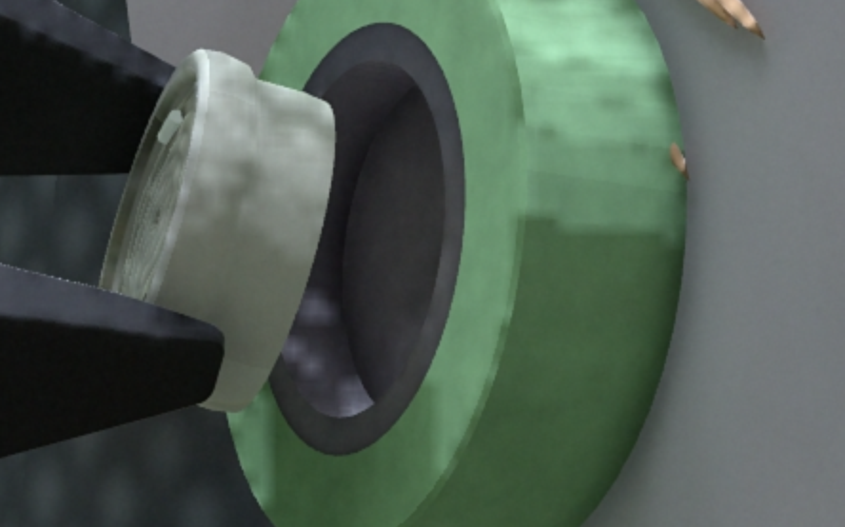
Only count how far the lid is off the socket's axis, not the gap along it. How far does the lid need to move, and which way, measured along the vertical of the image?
4.1 mm toward the top
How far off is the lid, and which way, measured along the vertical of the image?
4.1 mm toward the bottom
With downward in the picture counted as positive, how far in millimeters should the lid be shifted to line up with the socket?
-4.1 mm
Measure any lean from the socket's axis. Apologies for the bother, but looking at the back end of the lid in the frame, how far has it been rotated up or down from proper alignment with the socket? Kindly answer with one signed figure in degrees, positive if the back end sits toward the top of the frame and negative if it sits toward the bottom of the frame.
+9°
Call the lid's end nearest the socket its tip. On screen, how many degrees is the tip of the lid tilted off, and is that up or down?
9°, down
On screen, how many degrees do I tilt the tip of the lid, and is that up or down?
9°, up
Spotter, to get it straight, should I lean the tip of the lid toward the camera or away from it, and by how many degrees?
Away from the camera, 14°
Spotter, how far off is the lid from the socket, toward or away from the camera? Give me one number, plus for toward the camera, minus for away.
-3.4 mm
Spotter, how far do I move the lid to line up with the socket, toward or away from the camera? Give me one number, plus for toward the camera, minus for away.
+3.4 mm
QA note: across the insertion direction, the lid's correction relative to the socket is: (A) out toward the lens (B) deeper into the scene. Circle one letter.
A
